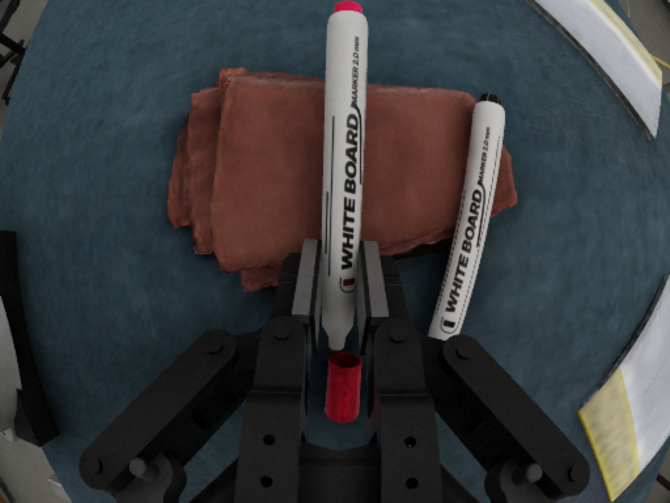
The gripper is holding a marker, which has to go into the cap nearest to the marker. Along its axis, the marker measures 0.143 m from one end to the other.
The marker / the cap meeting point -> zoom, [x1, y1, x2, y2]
[250, 280, 390, 420]
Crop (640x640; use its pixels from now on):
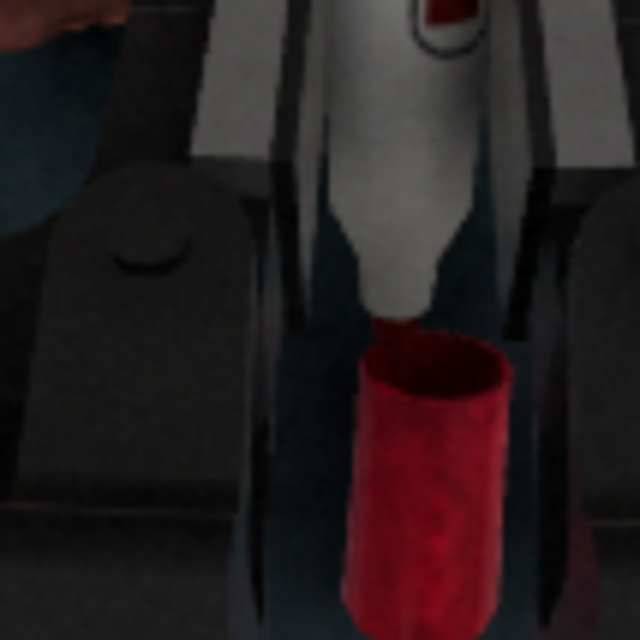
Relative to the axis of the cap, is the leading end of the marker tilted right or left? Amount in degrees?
0°
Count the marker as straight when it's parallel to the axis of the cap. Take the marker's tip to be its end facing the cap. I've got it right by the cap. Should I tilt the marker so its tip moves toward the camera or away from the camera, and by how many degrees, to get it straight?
Tip toward the camera, 7°
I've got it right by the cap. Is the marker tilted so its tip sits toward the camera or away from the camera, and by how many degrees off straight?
Tip away from the camera, 7°
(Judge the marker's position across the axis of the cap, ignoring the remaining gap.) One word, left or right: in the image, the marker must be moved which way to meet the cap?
right
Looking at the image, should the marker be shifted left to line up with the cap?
No
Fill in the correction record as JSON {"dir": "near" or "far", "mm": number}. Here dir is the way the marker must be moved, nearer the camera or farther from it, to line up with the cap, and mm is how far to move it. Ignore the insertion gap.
{"dir": "far", "mm": 3}
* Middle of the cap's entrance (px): (435, 364)
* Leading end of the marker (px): (393, 351)
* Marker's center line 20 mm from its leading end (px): (401, 169)
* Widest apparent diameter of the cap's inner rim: 133 px
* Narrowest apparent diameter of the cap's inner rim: 64 px
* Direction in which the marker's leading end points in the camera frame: [-0.03, 0.96, 0.27]
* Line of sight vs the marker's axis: 54°
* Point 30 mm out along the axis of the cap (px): (452, 77)
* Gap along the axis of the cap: 3 mm
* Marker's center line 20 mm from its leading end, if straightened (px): (403, 158)
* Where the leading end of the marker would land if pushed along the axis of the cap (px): (392, 378)
